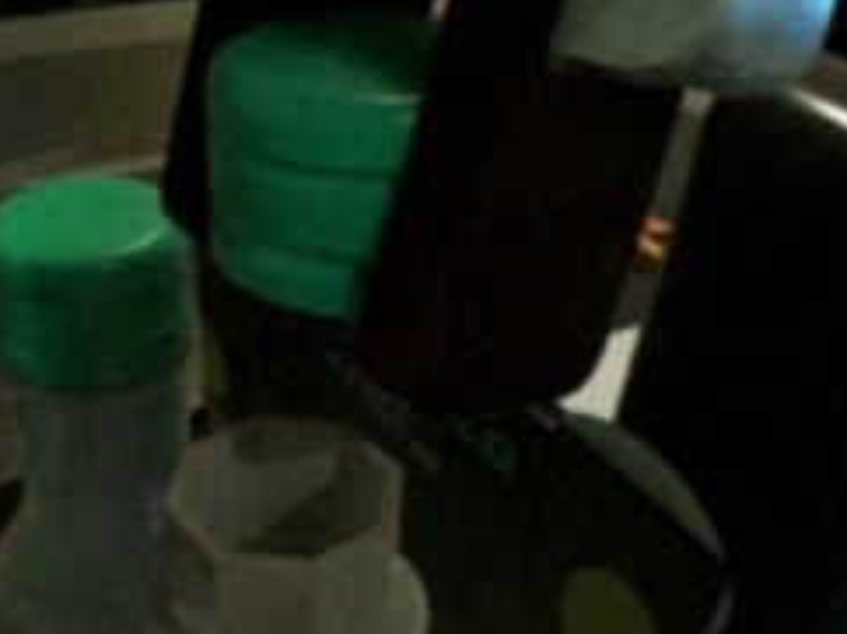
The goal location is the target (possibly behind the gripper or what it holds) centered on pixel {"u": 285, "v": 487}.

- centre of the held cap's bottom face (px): (363, 241)
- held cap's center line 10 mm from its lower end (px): (366, 130)
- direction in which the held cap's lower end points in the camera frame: [0.02, 0.88, 0.47]
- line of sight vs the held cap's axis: 62°
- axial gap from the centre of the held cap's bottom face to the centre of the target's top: 16.6 mm
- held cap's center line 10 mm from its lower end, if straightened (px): (367, 130)
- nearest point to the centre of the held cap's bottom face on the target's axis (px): (286, 316)
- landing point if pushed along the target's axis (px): (356, 401)

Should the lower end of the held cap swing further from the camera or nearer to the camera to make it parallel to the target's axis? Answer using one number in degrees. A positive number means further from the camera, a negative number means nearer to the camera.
0

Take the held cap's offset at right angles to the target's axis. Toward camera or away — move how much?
12.4 mm toward the camera.

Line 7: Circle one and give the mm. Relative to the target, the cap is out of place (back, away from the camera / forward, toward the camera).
Back, away from the camera, 12.4 mm
